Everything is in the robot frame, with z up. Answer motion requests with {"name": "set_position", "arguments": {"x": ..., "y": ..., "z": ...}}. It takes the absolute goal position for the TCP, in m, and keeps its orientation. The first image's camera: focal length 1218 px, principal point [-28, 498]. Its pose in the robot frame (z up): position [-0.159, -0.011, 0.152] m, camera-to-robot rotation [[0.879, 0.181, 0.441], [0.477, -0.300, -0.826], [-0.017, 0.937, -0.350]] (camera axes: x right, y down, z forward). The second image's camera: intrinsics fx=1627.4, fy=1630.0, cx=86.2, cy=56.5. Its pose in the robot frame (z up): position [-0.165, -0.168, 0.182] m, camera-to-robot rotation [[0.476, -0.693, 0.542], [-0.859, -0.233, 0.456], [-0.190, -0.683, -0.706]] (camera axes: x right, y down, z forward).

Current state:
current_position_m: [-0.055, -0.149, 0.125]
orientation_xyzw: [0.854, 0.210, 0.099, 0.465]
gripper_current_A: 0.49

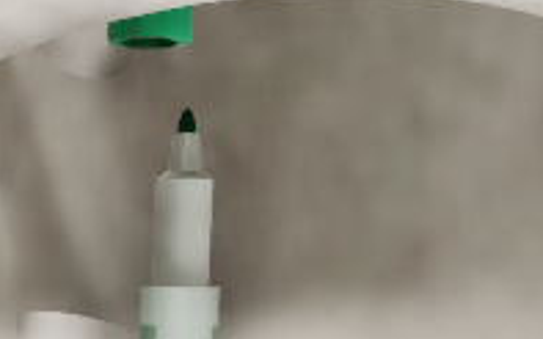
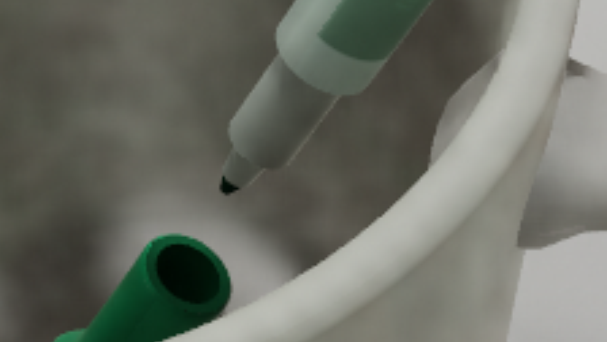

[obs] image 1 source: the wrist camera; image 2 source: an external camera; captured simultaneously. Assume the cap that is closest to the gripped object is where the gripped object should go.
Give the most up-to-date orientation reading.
[0.854, 0.210, 0.099, 0.465]
